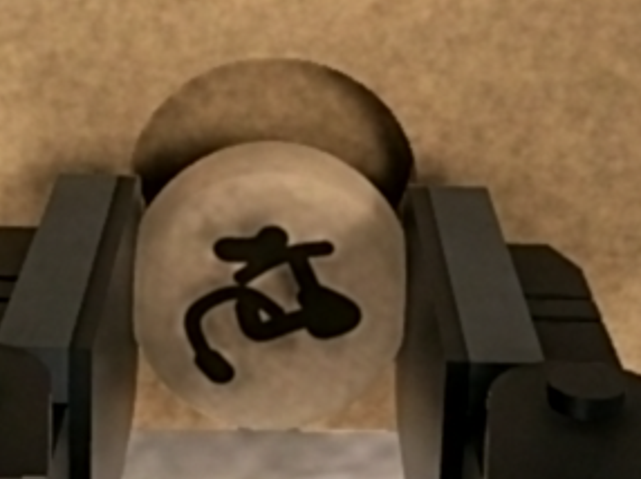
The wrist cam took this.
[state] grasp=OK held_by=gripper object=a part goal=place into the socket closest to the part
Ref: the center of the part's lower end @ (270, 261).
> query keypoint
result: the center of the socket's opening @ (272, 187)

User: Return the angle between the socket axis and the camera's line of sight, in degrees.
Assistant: 29

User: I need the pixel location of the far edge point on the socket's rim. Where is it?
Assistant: (273, 311)

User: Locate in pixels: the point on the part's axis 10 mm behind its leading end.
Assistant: (269, 308)

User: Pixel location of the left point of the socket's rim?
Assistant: (128, 188)

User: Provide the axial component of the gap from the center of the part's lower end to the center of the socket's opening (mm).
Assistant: 2

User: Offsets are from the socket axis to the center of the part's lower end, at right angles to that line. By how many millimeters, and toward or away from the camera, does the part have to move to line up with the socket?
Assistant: 7 mm toward the camera.

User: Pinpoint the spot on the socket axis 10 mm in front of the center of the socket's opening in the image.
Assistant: (273, 246)

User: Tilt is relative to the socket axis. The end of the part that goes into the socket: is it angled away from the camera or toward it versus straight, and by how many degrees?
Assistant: Away from the camera, 9°

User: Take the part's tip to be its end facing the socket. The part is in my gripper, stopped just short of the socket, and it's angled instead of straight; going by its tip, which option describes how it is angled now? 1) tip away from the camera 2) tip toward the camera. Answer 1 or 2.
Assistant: 1

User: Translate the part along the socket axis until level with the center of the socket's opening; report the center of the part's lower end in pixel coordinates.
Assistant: (270, 252)

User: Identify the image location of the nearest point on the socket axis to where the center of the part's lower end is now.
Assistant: (273, 197)
